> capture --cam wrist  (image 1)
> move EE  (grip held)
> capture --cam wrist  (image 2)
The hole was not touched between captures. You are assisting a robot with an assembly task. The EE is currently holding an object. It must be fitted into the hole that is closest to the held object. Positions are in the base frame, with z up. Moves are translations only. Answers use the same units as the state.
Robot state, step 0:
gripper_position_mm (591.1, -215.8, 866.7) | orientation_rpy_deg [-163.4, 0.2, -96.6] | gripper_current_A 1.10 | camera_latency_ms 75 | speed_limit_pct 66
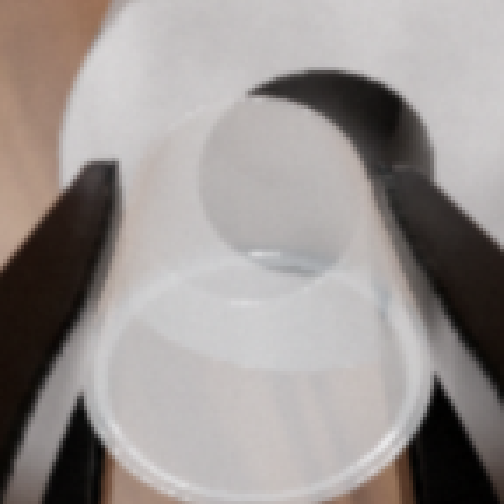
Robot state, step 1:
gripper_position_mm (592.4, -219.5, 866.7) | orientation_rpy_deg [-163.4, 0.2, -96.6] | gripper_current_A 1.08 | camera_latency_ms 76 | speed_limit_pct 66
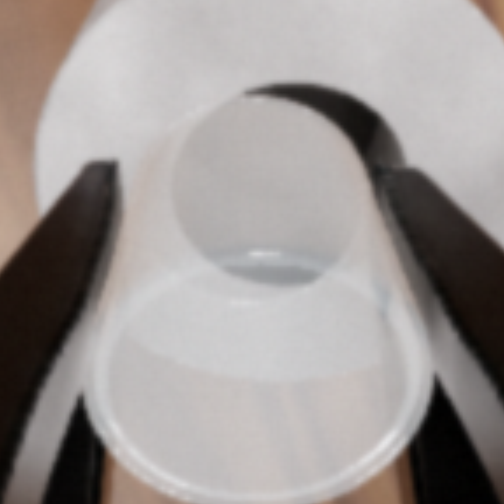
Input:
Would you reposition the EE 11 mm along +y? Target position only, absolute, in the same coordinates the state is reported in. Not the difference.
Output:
(592.4, -208.5, 866.7)
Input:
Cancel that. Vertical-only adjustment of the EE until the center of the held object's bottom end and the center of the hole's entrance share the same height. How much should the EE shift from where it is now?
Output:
(0.0, 0.0, -3.7)
